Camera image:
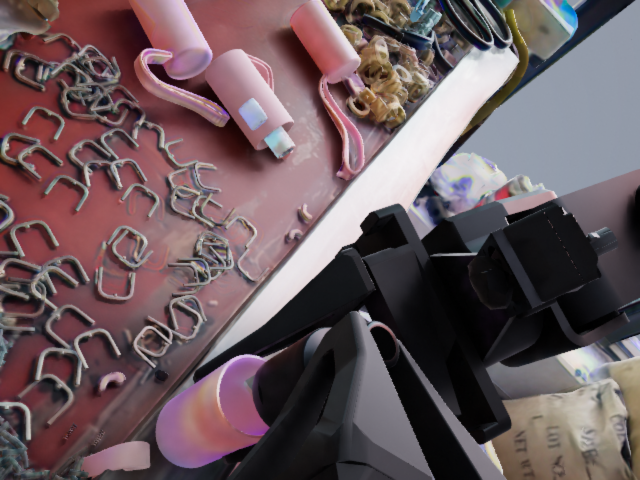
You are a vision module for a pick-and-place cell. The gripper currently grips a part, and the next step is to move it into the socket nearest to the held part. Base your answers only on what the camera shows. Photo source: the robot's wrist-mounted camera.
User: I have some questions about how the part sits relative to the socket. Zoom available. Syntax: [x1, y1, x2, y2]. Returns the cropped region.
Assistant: [190, 240, 430, 480]
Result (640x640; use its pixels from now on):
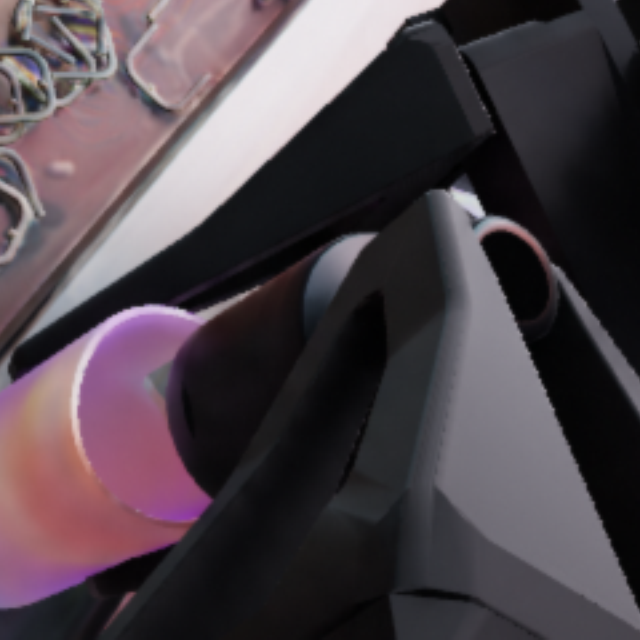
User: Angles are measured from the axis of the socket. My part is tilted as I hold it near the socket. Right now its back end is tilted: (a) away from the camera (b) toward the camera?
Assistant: a
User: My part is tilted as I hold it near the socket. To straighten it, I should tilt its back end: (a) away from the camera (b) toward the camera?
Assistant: b
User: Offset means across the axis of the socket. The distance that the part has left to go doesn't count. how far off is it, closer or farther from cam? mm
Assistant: farther, 3.4 mm
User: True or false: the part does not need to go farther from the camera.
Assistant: True
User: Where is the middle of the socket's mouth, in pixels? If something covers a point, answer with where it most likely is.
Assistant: (171, 414)
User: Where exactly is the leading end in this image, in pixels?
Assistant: (253, 416)
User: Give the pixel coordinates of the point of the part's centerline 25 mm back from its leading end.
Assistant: (364, 356)
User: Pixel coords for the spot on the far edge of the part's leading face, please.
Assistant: (324, 378)
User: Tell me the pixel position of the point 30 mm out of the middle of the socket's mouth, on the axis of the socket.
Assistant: (289, 350)
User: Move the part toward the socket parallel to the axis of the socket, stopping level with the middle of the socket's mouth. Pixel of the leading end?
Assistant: (207, 439)
